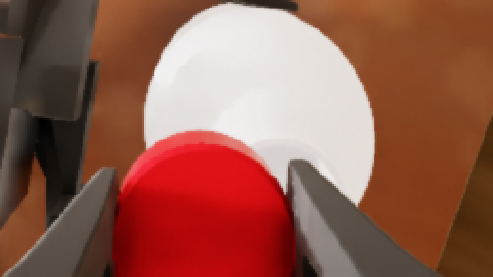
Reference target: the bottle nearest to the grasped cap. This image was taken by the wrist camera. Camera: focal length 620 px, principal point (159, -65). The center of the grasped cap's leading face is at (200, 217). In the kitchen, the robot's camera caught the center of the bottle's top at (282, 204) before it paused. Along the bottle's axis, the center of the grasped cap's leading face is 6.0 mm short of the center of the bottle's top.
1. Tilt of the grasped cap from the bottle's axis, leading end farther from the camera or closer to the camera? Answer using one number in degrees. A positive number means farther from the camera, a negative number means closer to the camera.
2

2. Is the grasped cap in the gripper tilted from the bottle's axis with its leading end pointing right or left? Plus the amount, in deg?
Left, 4 degrees

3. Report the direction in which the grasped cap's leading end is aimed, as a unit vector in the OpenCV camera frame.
[0.03, 0.17, 0.98]

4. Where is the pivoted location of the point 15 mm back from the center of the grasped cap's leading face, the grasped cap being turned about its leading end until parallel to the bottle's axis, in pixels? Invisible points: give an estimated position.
(198, 246)

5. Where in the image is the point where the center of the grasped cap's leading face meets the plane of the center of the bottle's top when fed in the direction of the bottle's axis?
(201, 207)
